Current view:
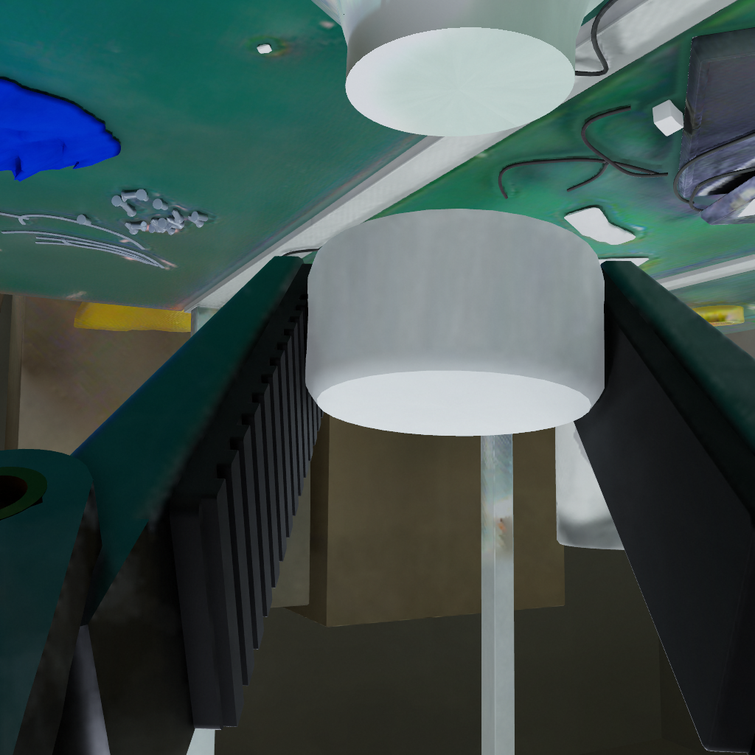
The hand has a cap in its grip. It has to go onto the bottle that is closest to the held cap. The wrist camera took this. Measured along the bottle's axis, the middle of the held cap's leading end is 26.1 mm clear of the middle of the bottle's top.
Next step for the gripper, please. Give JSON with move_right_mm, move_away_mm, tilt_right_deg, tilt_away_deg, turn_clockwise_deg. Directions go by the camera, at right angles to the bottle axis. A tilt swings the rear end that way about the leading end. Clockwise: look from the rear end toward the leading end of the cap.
{"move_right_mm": 0.7, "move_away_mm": 3.7, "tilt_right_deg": 1, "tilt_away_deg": 9, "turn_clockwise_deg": 0}
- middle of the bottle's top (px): x=458, y=89
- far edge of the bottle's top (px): x=458, y=136
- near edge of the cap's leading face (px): x=453, y=206
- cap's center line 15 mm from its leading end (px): x=451, y=392
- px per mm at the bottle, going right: 7.6
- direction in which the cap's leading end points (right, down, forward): [0.04, -0.96, 0.27]
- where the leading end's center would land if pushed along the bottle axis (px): x=453, y=76
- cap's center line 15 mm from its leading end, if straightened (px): x=453, y=395
